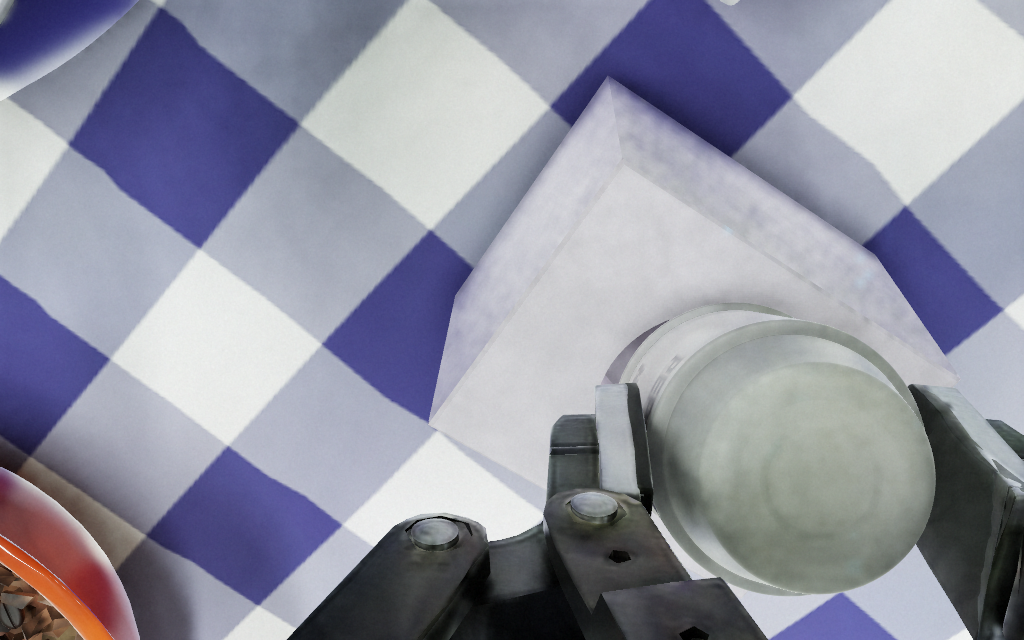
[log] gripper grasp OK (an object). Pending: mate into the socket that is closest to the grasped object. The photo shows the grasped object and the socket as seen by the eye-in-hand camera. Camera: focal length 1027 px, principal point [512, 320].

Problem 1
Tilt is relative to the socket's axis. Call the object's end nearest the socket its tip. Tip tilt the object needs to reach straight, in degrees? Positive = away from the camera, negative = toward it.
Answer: -26°

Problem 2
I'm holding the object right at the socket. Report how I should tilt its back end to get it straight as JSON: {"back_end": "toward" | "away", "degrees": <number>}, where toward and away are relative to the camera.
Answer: {"back_end": "away", "degrees": 26}

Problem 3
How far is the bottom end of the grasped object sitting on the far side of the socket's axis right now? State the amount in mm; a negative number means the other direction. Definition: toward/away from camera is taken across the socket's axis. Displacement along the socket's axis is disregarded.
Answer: -5.5

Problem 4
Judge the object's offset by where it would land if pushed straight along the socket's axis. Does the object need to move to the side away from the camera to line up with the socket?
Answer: Yes

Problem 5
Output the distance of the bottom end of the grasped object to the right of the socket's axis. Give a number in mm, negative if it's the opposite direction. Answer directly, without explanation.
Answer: 3.6

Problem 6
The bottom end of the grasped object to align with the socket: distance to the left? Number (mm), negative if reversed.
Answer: 3.6
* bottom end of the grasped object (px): [732, 422]
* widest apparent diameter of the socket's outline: 237 px
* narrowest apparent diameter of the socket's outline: 196 px
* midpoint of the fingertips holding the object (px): [761, 433]
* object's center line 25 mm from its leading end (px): [755, 437]
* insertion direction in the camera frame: [0.04, -0.45, 0.89]
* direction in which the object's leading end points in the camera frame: [0.06, 0.00, 1.00]
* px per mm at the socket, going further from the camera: 4.1
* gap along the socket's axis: 12.6 mm
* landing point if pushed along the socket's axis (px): [723, 388]
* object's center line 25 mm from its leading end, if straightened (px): [754, 502]
